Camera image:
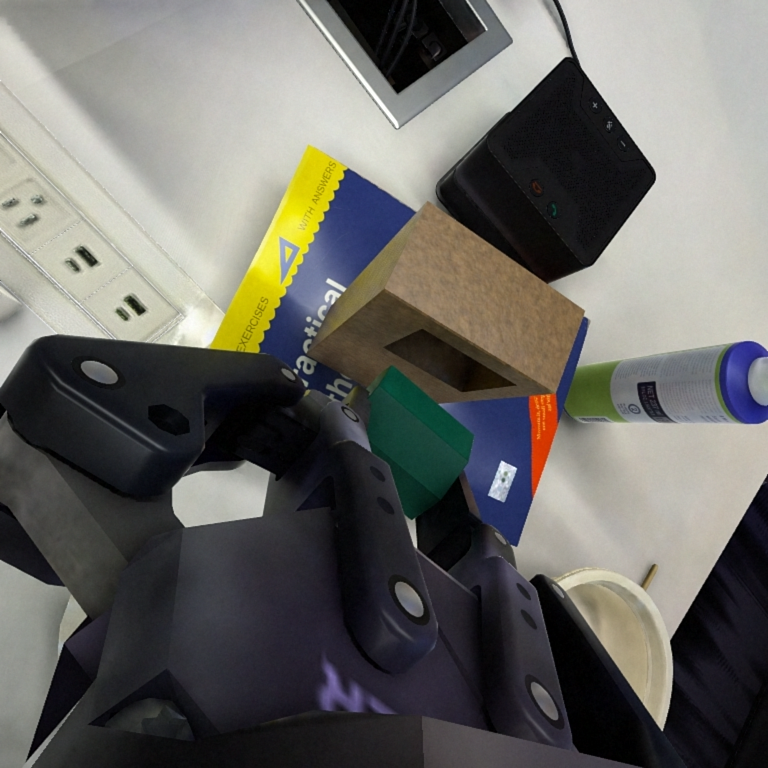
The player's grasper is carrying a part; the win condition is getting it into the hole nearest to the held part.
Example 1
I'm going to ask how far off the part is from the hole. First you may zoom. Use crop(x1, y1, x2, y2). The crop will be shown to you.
crop(310, 300, 550, 540)
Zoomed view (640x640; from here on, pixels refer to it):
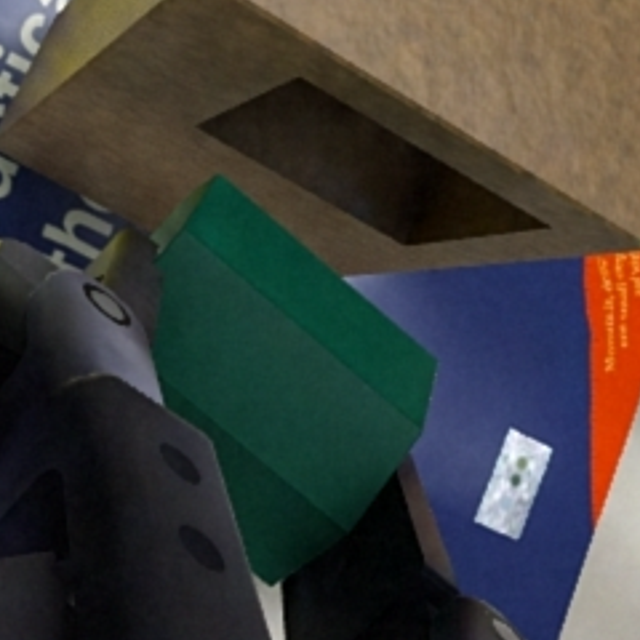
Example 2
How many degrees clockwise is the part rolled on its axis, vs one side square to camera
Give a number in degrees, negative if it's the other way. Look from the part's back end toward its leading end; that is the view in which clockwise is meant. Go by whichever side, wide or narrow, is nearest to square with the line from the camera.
11.2
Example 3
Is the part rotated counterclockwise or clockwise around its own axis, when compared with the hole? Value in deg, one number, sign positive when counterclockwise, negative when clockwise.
7.7
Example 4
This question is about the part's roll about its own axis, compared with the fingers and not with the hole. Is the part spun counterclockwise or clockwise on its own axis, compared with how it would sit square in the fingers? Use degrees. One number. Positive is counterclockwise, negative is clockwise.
3.2
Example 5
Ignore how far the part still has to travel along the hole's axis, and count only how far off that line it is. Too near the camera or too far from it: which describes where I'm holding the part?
Too near the camera.
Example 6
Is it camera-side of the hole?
Yes.
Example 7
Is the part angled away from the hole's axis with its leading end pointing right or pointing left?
Right
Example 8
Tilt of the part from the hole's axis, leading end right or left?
Right
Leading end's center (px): (314,271)
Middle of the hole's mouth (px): (359,173)
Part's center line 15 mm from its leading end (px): (248,354)
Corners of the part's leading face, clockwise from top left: (194,187), (221,170), (445,362), (395,359)
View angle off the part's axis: 76.9°
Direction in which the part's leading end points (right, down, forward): [0.62, -0.76, 0.20]
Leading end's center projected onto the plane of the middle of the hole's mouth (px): (360,164)
